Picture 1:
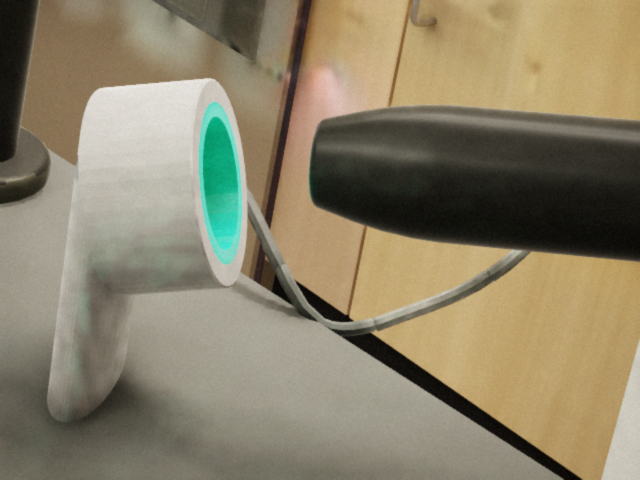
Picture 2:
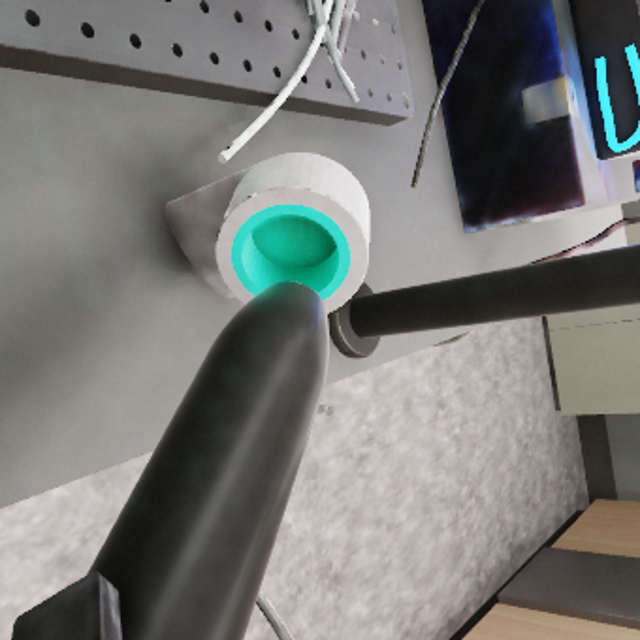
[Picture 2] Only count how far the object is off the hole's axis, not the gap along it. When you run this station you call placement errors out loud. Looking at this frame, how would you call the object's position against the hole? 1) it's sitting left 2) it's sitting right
2
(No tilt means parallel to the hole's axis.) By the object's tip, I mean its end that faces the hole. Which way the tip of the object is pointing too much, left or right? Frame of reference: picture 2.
It points too much to the right.
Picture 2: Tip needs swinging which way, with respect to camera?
Away from the camera.
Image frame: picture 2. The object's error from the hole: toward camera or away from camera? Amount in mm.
Away from camera, 3.2 mm.
